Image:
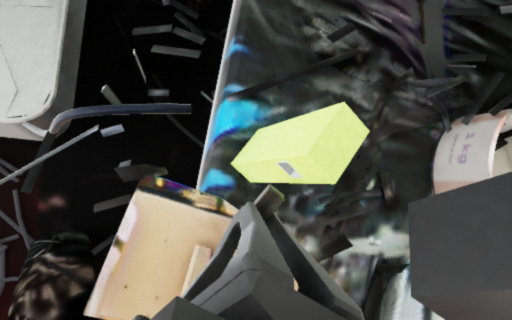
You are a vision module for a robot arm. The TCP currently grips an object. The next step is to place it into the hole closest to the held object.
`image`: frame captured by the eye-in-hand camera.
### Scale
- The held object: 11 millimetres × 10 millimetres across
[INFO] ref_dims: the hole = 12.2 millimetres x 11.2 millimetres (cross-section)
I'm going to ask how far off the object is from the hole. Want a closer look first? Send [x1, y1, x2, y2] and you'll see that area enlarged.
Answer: [230, 120, 330, 220]
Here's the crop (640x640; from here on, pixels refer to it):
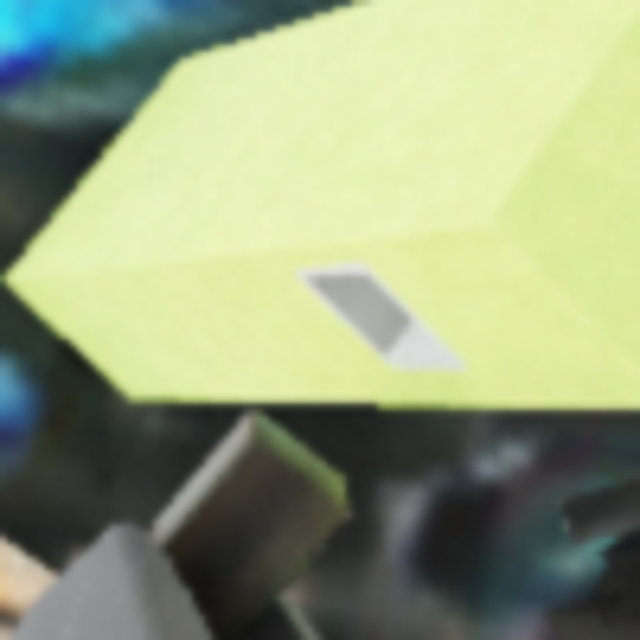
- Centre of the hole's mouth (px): (378, 318)
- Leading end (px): (301, 458)
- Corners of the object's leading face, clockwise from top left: (252, 405), (345, 479), (353, 512), (254, 435)
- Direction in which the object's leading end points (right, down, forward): [0.62, -0.77, -0.16]
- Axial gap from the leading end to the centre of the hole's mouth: 16.2 mm
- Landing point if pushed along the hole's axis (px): (401, 319)

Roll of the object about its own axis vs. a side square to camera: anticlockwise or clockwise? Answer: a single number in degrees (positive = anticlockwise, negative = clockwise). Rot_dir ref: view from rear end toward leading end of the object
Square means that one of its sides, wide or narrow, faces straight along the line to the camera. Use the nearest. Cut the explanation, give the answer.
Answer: -12.4

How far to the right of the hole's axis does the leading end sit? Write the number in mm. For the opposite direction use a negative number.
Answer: 1.8

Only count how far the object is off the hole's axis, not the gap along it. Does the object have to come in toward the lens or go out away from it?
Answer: out

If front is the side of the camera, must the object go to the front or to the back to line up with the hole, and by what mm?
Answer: To the back, 3.3 mm.

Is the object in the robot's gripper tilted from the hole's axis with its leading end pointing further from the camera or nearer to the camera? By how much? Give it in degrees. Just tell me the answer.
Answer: Nearer, 27.2°

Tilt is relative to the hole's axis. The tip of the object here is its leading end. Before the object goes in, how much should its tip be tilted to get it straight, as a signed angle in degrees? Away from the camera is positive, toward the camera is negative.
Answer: +27.2°

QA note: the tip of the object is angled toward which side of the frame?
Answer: Right

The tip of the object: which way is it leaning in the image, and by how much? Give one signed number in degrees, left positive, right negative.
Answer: -4.2°
